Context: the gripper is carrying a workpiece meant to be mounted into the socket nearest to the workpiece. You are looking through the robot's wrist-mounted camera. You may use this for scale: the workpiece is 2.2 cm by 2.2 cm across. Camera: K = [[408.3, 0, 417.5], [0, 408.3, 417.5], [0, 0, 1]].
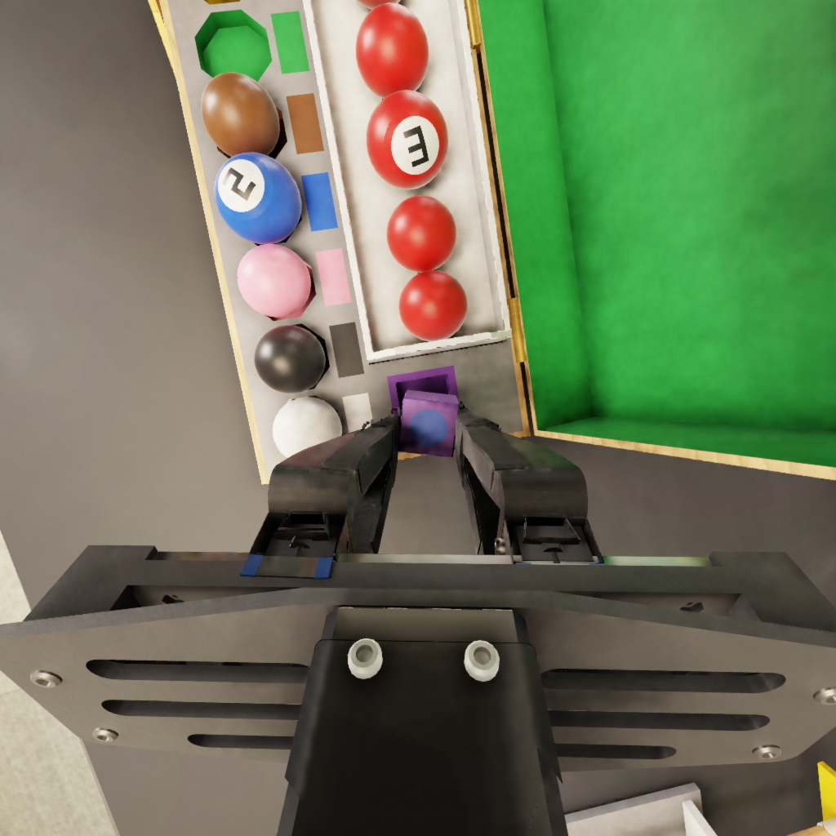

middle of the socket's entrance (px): (425, 404)
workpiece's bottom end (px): (428, 416)
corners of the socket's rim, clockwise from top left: (395, 382), (448, 374), (455, 426), (403, 434)
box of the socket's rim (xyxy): [395, 374, 455, 434]
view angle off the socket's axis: 7°
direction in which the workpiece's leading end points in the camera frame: [0.03, -0.20, 0.98]
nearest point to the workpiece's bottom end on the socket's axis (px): (429, 406)
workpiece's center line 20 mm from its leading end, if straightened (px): (434, 421)
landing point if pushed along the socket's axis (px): (425, 414)
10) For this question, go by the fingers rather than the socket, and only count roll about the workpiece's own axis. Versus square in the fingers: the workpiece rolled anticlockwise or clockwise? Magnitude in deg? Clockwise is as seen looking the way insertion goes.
clockwise, 7°
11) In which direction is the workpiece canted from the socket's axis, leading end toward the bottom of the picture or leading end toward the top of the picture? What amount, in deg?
up, 7°
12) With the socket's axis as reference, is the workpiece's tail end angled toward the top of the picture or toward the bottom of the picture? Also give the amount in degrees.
down, 7°
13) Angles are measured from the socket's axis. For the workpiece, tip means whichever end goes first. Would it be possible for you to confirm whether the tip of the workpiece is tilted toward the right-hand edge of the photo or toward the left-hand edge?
It is tilted toward the right-hand edge.
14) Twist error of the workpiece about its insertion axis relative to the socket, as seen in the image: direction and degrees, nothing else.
clockwise 15°
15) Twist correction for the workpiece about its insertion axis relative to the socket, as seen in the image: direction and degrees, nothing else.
counterclockwise 15°
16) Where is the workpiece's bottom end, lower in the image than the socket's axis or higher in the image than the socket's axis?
lower
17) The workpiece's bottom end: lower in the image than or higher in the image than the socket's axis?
lower
